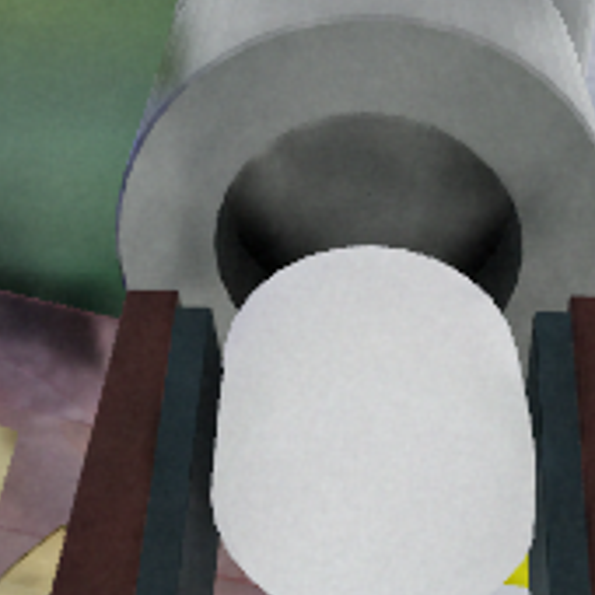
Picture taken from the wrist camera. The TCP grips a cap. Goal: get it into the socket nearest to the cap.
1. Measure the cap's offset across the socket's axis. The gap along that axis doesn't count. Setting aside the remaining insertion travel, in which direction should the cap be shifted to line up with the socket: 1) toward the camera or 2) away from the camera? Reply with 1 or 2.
1
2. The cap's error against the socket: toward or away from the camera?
Away
